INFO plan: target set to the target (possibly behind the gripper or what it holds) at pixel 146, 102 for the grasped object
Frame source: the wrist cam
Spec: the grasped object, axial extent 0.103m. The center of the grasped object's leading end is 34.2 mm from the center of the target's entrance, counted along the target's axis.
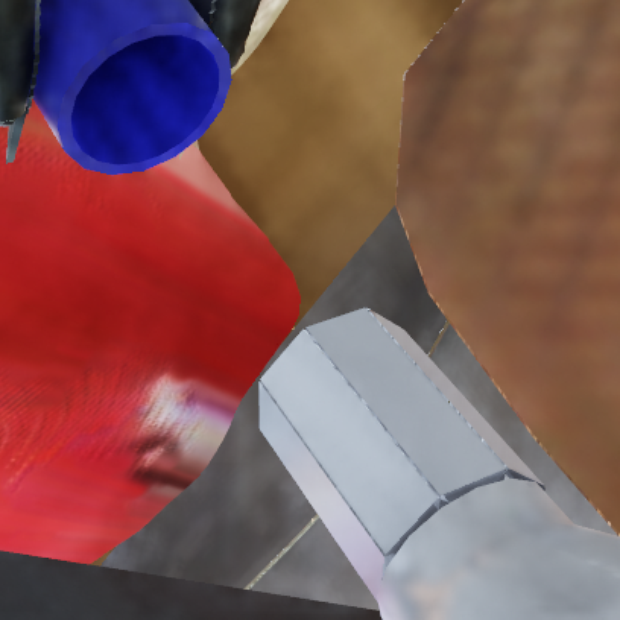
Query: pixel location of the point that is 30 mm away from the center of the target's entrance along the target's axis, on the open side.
(304,337)
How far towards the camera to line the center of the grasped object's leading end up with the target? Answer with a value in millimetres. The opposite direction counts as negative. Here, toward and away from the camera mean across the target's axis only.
0
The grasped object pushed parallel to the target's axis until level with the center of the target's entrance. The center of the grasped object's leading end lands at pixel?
(147,104)
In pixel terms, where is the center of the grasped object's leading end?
(332,379)
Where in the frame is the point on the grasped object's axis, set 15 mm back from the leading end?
(437,511)
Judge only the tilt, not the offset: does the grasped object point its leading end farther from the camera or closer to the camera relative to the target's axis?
farther
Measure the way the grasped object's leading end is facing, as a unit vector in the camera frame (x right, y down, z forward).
[-0.45, -0.56, 0.69]
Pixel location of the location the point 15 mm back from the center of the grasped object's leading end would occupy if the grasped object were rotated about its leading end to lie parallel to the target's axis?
(437,536)
